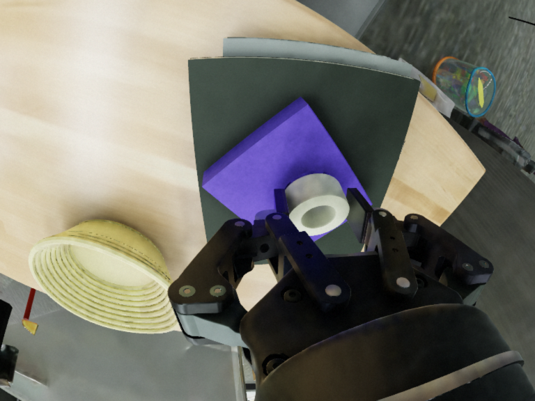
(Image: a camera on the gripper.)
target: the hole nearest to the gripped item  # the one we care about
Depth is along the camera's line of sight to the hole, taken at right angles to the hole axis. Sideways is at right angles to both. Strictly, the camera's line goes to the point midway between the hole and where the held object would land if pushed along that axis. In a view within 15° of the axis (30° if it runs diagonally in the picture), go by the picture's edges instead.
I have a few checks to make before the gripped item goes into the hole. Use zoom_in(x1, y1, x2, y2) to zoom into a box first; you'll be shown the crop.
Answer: zoom_in(260, 120, 380, 240)
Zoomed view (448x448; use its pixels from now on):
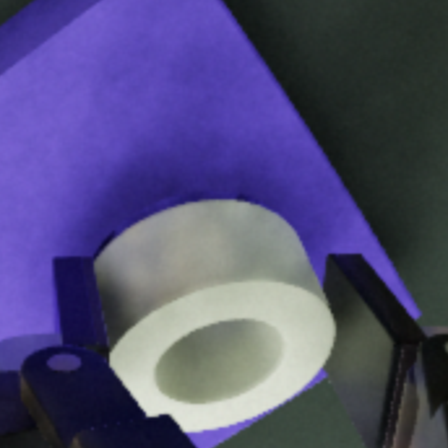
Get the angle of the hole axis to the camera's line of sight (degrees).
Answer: 41.5
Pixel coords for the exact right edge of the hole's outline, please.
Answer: [296, 241]
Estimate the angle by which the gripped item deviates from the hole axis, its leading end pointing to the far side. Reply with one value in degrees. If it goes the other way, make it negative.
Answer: -9.4
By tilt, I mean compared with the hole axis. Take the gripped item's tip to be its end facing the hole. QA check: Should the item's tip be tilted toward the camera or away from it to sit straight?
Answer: The tip should be tilted 9.4° away from the camera.
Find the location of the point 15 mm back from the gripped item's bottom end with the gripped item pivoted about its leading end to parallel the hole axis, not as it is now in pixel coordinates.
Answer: [215, 333]
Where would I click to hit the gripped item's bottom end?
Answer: [193, 282]
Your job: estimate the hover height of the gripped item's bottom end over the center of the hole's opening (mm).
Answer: 8
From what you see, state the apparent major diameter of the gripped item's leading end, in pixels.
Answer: 227
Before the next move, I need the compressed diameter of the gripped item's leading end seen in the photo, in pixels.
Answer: 146
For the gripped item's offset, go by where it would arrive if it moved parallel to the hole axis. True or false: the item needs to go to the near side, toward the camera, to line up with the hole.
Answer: False
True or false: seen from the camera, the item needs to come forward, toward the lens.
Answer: False
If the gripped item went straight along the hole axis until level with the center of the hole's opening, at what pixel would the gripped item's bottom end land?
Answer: [182, 257]
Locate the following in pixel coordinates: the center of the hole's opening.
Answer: [192, 287]
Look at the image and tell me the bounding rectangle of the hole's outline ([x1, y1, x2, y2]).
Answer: [81, 190, 299, 371]
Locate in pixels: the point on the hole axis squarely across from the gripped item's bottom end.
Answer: [203, 312]
